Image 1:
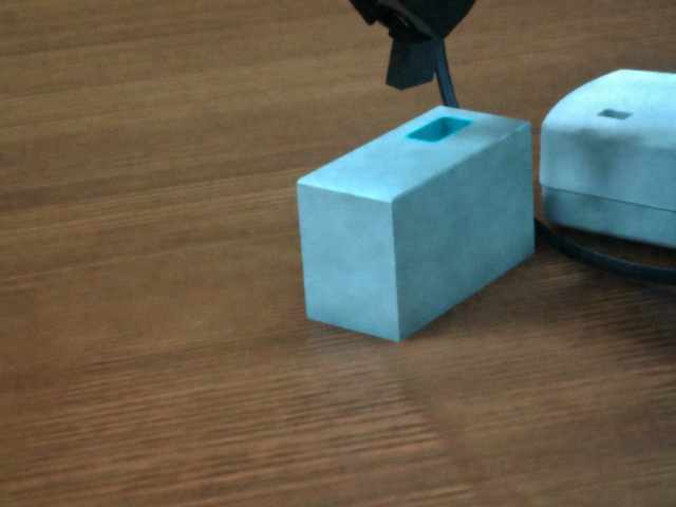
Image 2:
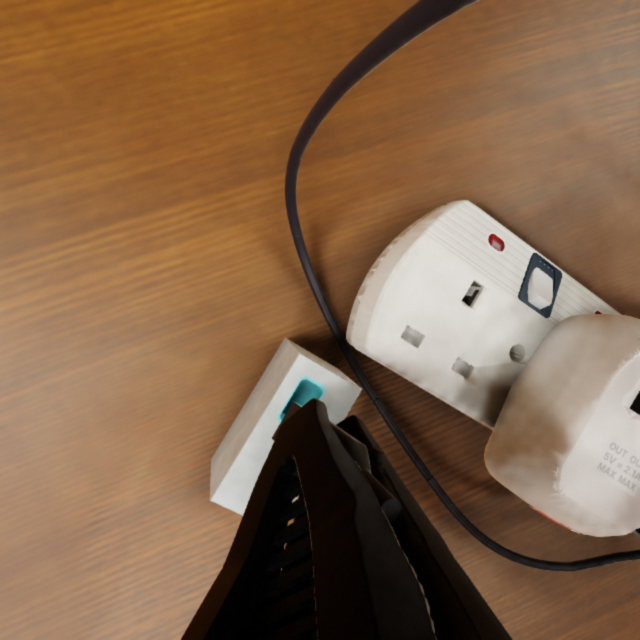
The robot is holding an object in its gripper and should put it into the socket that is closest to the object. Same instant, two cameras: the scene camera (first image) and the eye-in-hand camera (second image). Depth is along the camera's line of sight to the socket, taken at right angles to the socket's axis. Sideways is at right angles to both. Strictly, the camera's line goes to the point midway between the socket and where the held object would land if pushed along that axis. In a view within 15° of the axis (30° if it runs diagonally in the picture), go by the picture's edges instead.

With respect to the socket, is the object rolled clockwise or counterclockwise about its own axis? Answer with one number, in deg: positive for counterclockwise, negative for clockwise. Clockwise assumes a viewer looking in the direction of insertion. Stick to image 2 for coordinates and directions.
-2
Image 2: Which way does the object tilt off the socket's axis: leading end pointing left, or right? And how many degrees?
11° left
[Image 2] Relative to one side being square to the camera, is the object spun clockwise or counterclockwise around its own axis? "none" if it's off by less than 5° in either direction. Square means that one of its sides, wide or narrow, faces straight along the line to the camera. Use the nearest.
Counterclockwise
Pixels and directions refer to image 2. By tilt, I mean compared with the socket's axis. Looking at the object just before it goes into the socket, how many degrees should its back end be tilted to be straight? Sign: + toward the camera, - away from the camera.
+6°
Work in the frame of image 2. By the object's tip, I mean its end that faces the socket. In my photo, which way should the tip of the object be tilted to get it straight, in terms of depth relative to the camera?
Away from the camera
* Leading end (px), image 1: (409, 82)
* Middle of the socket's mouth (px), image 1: (439, 129)
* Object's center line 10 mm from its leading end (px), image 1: (417, 38)
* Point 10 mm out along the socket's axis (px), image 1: (437, 85)
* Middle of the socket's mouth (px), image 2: (301, 404)
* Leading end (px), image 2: (288, 422)
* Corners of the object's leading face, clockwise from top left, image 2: (293, 401), (305, 407), (283, 444), (271, 438)
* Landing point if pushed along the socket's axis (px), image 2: (282, 410)
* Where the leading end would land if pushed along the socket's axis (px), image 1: (412, 132)
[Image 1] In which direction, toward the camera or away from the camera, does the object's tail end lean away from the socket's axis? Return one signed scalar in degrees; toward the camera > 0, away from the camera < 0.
1
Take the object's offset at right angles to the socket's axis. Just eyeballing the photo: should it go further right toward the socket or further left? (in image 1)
It should go further right.
